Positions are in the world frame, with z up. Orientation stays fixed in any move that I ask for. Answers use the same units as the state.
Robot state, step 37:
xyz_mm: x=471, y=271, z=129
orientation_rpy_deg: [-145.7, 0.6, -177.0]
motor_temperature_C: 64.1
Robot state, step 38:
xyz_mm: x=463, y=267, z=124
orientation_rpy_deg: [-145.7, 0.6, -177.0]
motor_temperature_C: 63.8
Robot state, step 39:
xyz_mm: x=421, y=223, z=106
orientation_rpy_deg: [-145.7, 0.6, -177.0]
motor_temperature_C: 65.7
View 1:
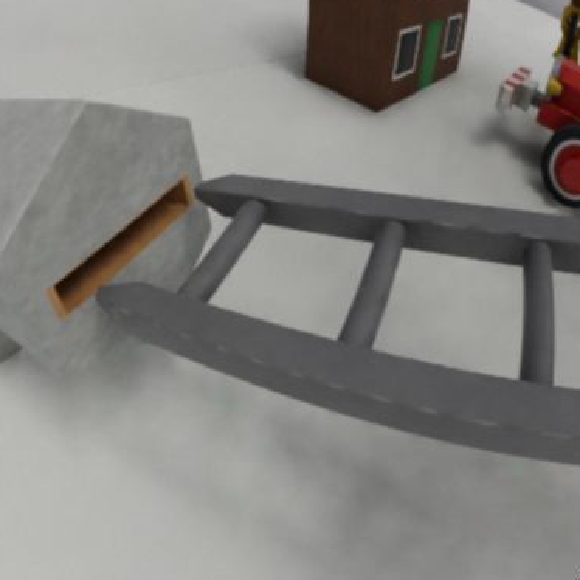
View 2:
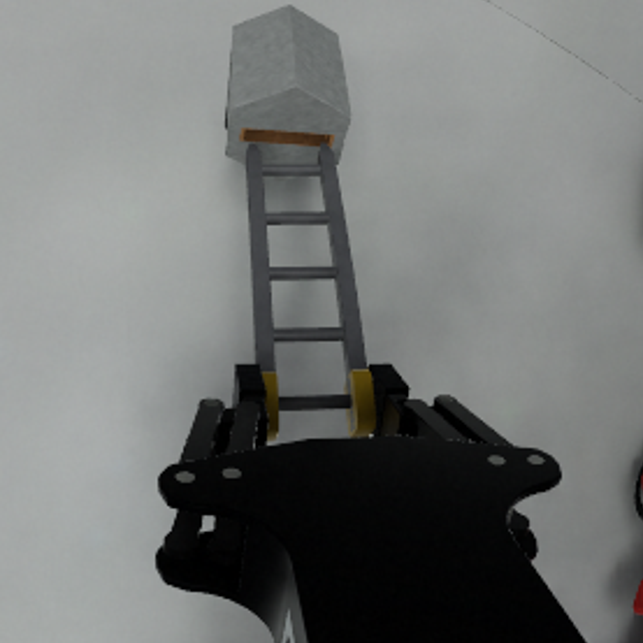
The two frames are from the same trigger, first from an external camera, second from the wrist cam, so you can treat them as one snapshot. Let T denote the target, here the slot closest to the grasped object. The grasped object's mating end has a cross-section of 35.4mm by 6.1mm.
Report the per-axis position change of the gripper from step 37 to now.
x=-50, y=-48, z=-23

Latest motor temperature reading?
65.7 C
